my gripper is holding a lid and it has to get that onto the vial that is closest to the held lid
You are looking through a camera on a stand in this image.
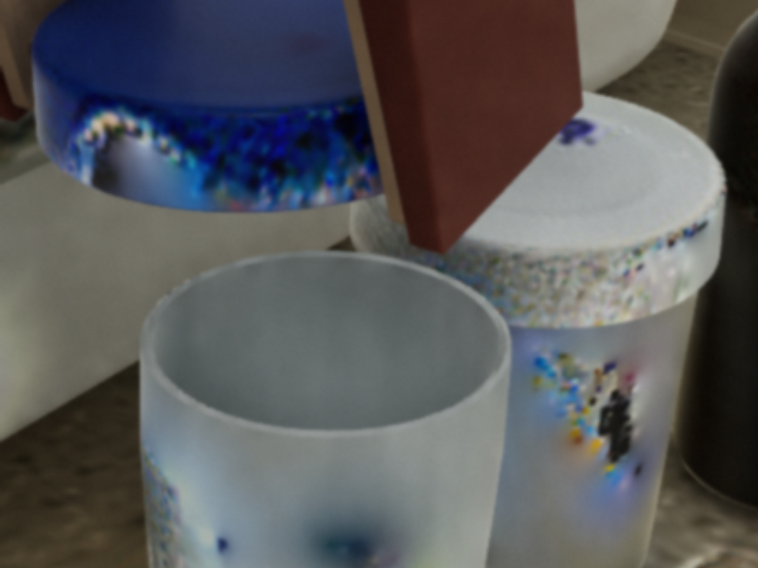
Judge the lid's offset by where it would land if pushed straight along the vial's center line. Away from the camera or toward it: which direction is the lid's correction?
Away from the camera.

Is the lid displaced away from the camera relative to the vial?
No

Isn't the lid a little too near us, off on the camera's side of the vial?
Yes

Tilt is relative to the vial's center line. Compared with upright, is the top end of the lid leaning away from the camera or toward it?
away

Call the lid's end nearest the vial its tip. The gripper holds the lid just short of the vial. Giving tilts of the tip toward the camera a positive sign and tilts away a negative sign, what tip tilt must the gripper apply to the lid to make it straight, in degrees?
-2°

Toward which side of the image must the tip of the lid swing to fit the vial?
Left

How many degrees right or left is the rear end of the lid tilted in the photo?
4° left.

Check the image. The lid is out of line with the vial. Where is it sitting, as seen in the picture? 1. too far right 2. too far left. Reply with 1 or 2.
2

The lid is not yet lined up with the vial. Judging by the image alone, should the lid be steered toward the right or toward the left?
Toward the right
